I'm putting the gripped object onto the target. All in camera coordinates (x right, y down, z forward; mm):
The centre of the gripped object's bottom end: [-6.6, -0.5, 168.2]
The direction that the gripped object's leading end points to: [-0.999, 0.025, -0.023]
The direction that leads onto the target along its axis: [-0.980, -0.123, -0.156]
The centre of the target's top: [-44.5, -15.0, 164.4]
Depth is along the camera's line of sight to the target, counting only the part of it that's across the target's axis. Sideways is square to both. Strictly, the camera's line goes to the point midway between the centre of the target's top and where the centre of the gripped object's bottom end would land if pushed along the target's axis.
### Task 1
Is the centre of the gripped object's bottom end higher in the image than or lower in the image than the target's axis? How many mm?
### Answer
10 mm lower
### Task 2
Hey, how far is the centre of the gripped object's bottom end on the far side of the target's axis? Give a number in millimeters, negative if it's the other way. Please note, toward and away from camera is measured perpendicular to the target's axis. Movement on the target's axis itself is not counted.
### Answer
-3
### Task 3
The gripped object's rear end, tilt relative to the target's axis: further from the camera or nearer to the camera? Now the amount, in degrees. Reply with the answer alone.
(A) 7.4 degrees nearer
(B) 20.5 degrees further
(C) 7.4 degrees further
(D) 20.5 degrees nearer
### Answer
A
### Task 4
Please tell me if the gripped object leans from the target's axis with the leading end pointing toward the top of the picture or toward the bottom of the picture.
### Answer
down
